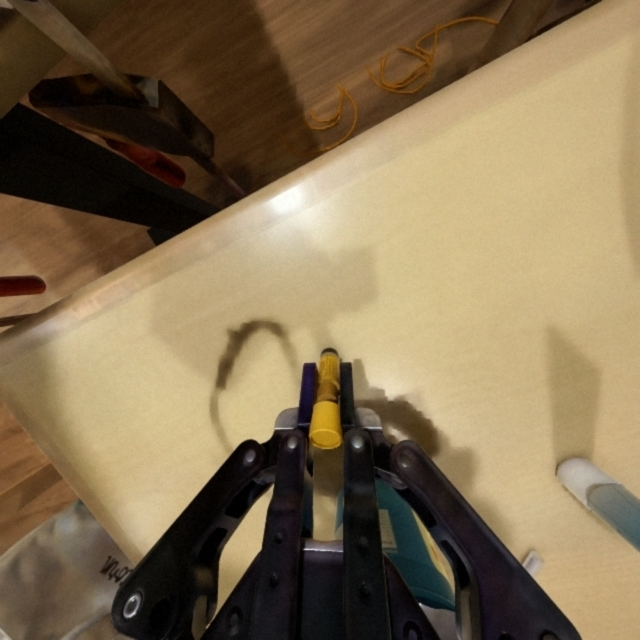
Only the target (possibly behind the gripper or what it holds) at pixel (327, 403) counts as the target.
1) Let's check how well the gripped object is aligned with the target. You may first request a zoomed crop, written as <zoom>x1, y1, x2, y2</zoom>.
<zoom>270, 360, 370, 460</zoom>
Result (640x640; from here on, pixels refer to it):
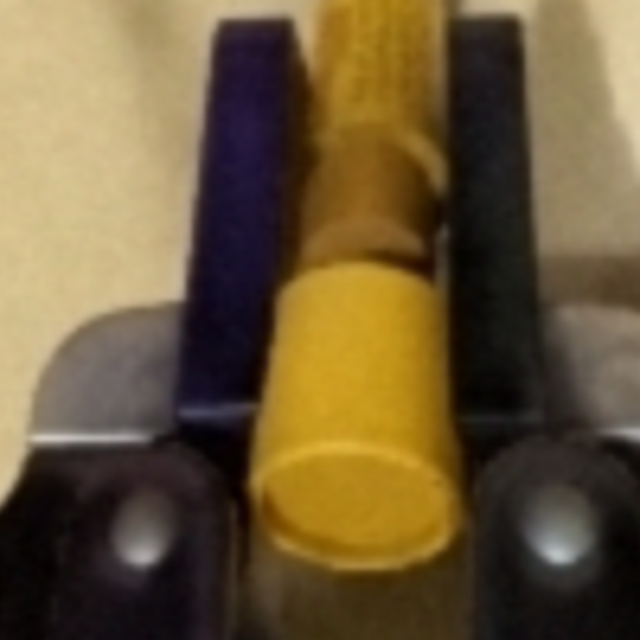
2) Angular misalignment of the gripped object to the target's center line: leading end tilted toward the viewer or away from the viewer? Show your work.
If it were straight, the gripped object would be seen about 35° from end-on
It's seen about 53° from end-on
Its tail end leans 53 - 35 = 18° away from the viewer, so its leading end points toward the viewer
=> Toward
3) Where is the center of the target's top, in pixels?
(365, 279)
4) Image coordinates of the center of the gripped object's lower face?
(364, 324)
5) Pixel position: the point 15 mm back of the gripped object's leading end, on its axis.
(354, 507)
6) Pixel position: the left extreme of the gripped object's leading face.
(268, 316)
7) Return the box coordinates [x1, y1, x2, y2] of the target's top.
[294, 216, 436, 341]
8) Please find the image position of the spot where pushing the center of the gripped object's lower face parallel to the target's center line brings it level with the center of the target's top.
(366, 297)
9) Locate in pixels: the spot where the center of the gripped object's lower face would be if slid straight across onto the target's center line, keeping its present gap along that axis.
(363, 305)
